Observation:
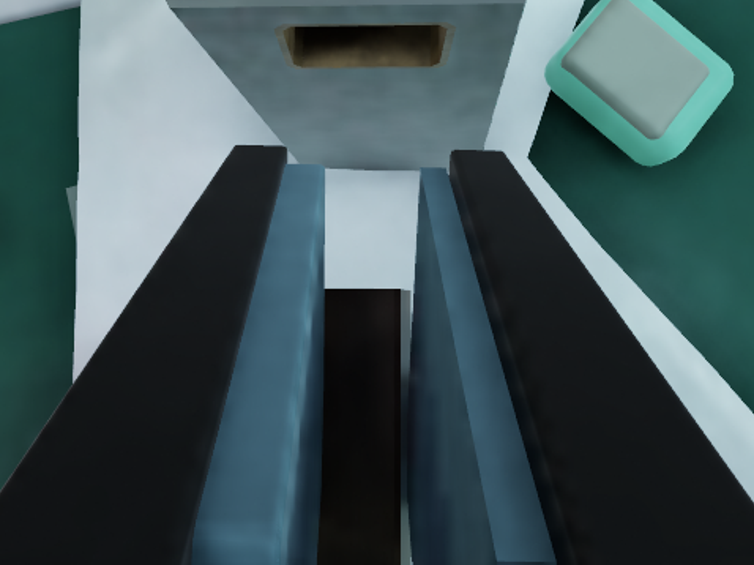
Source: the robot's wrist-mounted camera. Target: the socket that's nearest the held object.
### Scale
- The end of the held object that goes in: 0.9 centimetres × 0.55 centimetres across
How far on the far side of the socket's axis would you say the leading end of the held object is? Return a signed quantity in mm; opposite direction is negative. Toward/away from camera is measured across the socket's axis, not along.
3.5

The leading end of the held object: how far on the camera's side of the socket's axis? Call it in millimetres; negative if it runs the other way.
-3.5

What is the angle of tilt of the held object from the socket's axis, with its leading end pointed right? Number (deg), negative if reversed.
0

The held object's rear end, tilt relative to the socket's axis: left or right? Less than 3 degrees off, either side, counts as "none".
none

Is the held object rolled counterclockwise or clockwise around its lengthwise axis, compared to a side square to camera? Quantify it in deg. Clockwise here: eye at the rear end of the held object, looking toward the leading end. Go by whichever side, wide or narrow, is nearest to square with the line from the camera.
counterclockwise, 21 degrees

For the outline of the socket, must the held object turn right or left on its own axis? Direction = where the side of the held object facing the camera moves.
right

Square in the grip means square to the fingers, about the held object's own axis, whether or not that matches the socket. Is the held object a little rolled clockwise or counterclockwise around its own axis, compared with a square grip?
counterclockwise
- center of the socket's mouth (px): (364, 47)
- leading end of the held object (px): (359, 289)
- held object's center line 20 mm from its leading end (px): (355, 527)
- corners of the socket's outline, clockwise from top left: (273, 26), (447, 24), (445, 66), (295, 67)
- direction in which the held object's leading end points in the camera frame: [0.02, -0.99, 0.16]

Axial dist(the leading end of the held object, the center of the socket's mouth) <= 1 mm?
no
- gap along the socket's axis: 21.2 mm
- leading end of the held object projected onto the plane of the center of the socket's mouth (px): (365, 60)
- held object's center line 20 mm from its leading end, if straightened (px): (354, 527)
